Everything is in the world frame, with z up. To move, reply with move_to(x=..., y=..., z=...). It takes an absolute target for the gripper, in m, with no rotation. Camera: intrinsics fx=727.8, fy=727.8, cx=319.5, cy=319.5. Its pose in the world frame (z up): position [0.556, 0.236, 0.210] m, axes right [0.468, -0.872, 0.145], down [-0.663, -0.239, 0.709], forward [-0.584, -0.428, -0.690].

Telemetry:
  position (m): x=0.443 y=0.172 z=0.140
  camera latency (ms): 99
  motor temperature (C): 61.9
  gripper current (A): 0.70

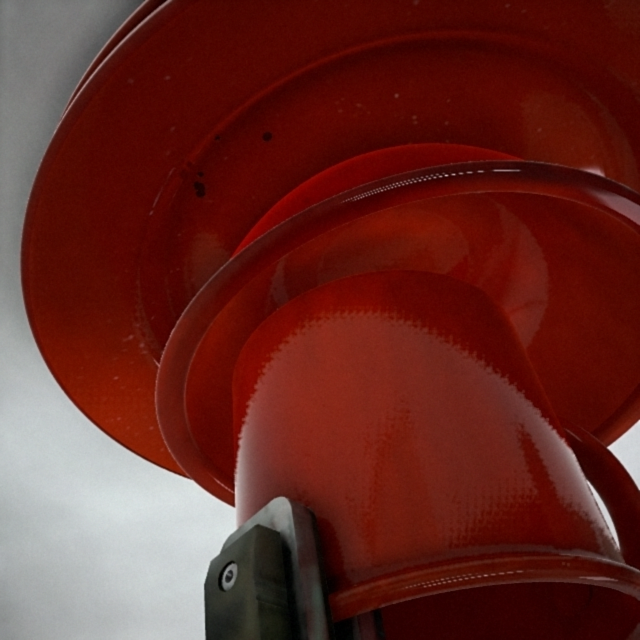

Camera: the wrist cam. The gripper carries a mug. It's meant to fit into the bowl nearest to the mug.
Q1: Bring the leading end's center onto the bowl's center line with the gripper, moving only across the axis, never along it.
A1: move_to(x=0.435, y=0.144, z=0.140)
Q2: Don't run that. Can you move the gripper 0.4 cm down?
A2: move_to(x=0.443, y=0.172, z=0.136)
